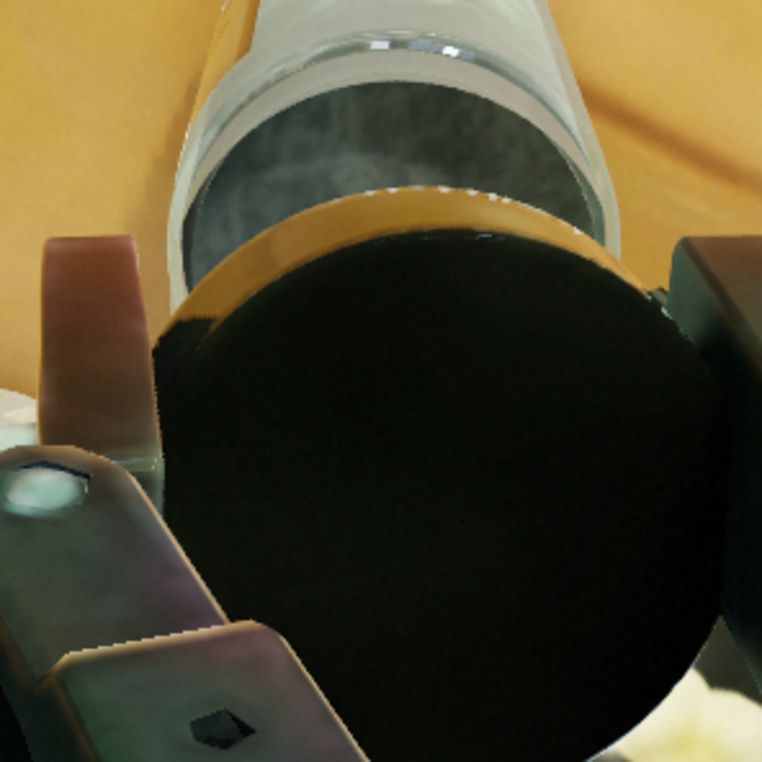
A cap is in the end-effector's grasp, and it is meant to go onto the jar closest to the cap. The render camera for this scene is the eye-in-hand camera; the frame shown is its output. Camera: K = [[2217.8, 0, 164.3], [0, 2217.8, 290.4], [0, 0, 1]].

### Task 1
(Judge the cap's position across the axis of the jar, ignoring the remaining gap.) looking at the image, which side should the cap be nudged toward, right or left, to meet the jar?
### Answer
left

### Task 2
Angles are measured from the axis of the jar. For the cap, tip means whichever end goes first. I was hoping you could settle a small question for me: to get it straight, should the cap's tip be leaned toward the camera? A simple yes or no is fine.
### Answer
Yes

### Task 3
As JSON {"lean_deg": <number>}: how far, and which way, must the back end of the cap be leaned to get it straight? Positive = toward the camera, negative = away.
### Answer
{"lean_deg": -3}

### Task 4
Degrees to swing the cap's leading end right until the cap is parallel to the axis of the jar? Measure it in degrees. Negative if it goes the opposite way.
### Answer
8

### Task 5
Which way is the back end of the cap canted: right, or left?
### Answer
It's canted right.

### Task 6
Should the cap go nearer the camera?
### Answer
Yes

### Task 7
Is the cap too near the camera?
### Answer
No
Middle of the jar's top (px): (392, 268)
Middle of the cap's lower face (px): (410, 468)
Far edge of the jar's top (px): (401, 454)
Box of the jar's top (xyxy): [195, 74, 594, 450]
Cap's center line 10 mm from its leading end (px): (432, 516)
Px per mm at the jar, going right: 11.1
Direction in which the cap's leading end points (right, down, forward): [-0.05, -0.28, 0.96]
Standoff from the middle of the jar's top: 34 mm
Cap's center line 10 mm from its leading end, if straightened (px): (413, 524)
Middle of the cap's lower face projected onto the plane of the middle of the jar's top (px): (403, 313)
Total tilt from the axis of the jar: 8 degrees
